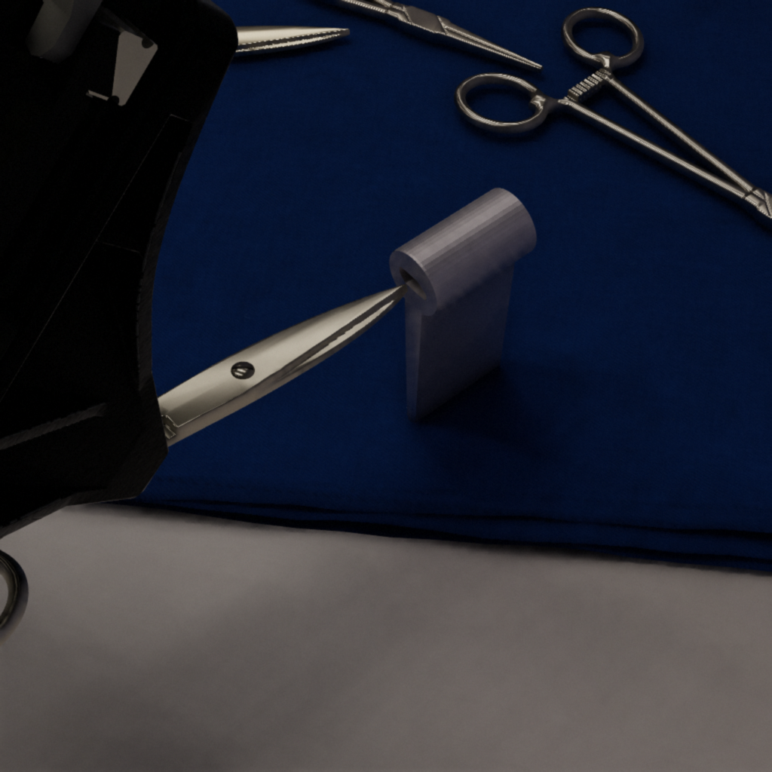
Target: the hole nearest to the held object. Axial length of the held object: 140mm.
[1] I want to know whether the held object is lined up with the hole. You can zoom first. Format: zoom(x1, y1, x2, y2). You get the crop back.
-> zoom(300, 250, 440, 390)
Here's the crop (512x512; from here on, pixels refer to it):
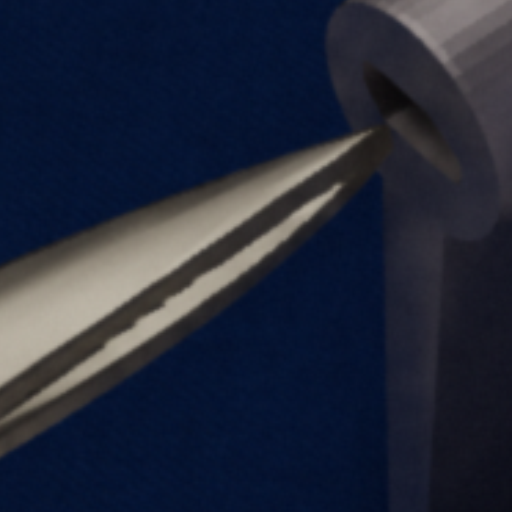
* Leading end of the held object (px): [391, 136]
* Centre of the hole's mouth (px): [411, 122]
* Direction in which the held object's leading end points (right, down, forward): [0.77, -0.45, 0.45]
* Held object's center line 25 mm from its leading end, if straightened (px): [82, 334]
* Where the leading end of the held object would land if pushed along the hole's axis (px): [412, 123]

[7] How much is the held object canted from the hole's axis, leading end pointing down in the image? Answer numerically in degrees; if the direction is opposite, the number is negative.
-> 3.1

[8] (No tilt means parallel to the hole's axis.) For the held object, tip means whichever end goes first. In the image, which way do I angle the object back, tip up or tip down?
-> Tip up

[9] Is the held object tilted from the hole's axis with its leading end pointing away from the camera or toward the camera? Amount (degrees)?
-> Away, 5.3°
